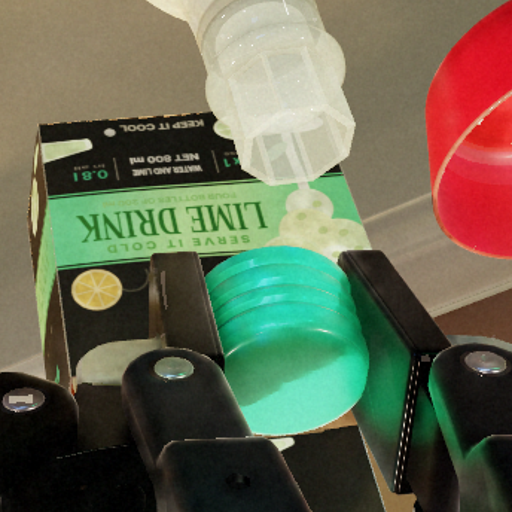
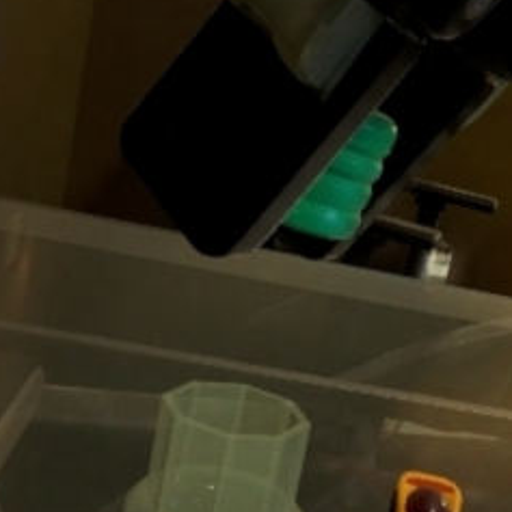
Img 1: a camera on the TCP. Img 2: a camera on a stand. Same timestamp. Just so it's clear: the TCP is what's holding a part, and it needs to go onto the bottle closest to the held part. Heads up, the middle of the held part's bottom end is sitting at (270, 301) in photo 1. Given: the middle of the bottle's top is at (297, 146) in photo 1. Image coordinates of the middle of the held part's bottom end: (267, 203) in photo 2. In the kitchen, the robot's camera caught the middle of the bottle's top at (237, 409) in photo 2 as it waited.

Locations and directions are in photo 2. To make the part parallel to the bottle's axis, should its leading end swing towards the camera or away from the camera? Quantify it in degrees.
Away, 1 degree
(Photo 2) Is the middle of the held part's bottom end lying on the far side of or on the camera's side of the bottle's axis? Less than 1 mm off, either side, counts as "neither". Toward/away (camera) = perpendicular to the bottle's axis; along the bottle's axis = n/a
Far side
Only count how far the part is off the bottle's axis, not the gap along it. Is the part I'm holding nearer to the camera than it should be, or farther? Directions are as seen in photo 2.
It's farther than it should be.
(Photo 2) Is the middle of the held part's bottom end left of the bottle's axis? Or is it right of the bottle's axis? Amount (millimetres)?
Left, 1.3 mm
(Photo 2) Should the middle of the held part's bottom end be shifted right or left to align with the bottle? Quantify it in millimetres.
Right, 1.3 mm
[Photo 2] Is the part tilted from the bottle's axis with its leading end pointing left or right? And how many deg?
Left, 12 degrees
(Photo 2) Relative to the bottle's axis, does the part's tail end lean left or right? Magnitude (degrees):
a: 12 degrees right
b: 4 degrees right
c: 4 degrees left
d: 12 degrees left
a
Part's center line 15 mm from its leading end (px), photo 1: (283, 373)
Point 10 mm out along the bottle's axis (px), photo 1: (312, 190)
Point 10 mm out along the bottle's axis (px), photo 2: (250, 339)
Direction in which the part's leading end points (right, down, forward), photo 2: [-0.41, 0.89, 0.21]
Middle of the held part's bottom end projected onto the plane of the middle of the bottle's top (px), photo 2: (233, 377)
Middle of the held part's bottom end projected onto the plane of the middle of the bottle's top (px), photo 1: (235, 179)
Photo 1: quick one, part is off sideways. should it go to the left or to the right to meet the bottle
to the right
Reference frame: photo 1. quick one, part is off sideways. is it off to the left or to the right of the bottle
to the left
